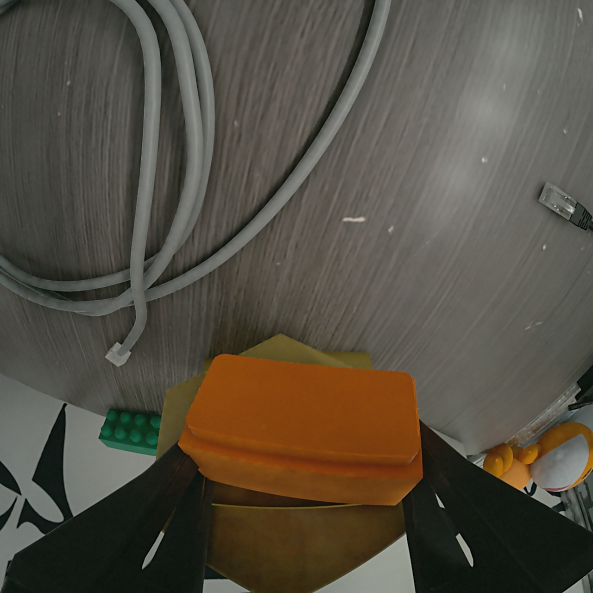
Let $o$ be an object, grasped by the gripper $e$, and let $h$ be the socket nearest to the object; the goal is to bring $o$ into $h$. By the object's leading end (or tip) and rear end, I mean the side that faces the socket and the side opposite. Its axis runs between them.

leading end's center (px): (305, 454)
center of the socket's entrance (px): (279, 462)
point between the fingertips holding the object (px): (303, 438)
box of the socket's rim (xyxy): [190, 414, 372, 503]
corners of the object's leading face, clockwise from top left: (232, 403), (395, 421), (395, 505), (205, 478)
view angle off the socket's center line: 8°
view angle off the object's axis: 23°
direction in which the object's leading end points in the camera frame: [0.03, 0.81, 0.58]
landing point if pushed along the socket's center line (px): (305, 457)

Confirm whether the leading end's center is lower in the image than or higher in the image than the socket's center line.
higher

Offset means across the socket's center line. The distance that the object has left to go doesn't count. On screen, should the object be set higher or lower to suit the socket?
lower

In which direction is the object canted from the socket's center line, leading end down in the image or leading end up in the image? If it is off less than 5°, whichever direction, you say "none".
down

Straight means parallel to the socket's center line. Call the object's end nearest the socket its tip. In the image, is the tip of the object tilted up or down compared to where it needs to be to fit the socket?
down

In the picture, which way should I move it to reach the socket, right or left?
left

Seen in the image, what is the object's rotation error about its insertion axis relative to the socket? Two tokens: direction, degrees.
clockwise 10

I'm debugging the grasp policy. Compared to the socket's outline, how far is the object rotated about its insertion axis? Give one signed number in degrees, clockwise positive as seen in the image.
10°
